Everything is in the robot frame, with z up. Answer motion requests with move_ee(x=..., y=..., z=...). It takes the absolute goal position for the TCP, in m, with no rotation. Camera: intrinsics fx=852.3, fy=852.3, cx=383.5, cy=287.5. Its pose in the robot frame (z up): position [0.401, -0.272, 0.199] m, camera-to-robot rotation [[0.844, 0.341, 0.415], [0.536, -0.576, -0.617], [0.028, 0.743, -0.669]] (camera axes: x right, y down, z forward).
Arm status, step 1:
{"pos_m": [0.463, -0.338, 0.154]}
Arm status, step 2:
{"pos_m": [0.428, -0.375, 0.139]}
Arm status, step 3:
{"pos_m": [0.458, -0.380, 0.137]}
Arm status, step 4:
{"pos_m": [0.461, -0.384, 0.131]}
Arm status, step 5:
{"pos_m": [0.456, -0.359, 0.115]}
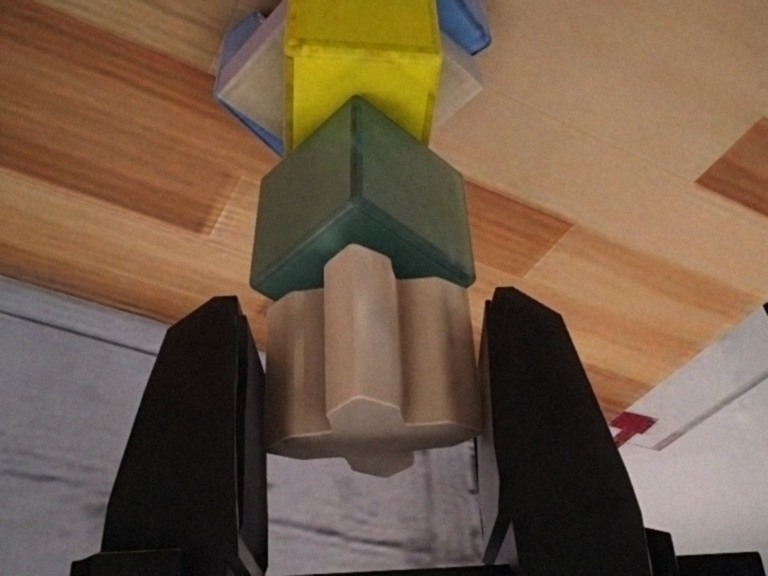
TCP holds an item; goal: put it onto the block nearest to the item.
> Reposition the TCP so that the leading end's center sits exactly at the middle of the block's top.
move_ee(x=0.458, y=-0.364, z=0.108)
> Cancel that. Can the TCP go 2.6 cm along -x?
move_ee(x=0.430, y=-0.359, z=0.115)
